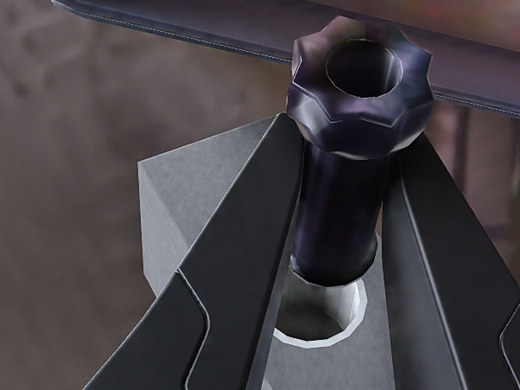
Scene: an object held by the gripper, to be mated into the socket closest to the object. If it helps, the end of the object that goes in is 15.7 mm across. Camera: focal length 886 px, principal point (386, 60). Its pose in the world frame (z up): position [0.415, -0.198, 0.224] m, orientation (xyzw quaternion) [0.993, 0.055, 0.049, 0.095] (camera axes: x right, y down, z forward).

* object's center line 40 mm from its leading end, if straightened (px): (358, 69)
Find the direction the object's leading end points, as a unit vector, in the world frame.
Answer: [0.00, -0.79, -0.61]
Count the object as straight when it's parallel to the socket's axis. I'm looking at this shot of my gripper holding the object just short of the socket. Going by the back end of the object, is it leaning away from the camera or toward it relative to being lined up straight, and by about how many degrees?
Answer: Toward the camera, 7°
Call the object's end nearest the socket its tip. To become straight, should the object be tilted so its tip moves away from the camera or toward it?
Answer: It should be tilted so its tip moves toward the camera.
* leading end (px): (328, 246)
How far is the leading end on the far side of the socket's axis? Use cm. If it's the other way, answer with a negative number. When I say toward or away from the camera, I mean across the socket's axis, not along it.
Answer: -0.24
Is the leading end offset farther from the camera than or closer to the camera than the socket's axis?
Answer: closer
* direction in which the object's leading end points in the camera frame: [-0.15, 0.66, 0.74]
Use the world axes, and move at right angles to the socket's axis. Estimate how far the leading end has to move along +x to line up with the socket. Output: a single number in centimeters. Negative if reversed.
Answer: -0.16
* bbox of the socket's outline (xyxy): [259, 254, 360, 341]
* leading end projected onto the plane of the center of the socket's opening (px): (318, 309)
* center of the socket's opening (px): (310, 296)
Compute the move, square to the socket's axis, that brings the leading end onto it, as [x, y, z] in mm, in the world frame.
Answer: [-1.6, 1.3, -2.3]
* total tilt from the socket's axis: 7°
